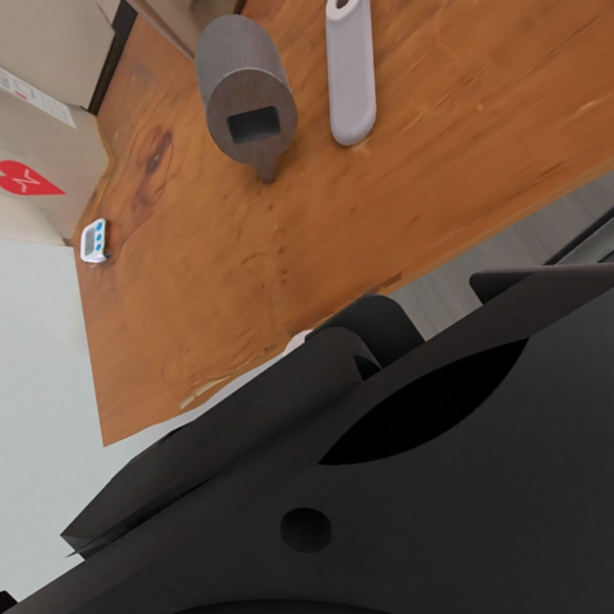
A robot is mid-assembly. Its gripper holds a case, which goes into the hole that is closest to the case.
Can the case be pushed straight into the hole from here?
Not yet. Swing the case's rear end 14.8° to the left and 14.9° away from the viewer, pivoting on its leading end. Roll it 27.1° anticlockwise, as seen from its rear end. Shift the case 7.7 mm to the right. Then push it straight in.
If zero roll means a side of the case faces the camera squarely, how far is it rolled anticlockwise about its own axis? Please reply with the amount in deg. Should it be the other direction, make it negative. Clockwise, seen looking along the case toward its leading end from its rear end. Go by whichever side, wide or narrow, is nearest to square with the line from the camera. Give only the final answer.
-27.0
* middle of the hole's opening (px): (254, 126)
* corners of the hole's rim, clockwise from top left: (223, 117), (277, 104), (281, 134), (234, 145)
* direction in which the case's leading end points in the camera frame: [-0.49, -0.78, 0.38]
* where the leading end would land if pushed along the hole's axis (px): (244, 128)
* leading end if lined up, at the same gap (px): (311, 332)
